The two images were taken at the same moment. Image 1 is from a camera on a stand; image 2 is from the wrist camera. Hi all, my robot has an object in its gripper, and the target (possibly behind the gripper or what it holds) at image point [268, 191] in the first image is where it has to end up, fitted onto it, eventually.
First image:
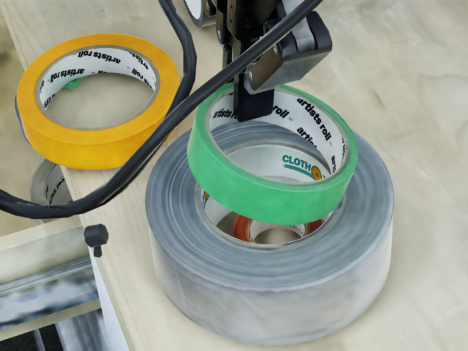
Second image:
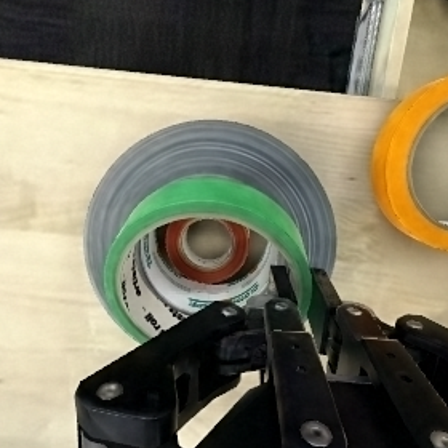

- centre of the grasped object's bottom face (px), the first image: (266, 166)
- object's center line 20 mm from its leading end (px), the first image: (275, 139)
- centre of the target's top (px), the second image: (210, 252)
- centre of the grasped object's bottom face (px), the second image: (211, 262)
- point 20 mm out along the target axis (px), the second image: (207, 263)
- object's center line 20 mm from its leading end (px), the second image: (207, 287)
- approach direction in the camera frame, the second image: [0.01, -0.23, 0.97]
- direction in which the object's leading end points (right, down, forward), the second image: [0.04, -0.50, 0.87]
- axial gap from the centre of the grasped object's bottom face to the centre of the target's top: 19.4 mm
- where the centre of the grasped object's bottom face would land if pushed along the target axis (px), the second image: (213, 251)
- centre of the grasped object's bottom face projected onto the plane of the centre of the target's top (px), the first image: (266, 189)
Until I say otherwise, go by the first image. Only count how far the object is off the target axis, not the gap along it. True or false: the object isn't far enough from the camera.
False
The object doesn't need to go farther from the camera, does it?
No, it doesn't.
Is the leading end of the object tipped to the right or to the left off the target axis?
left
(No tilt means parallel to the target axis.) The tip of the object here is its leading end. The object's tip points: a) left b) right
a
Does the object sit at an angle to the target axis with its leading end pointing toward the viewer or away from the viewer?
toward
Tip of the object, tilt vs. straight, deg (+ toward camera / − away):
6°
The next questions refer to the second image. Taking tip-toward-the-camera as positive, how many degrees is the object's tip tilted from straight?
17 degrees
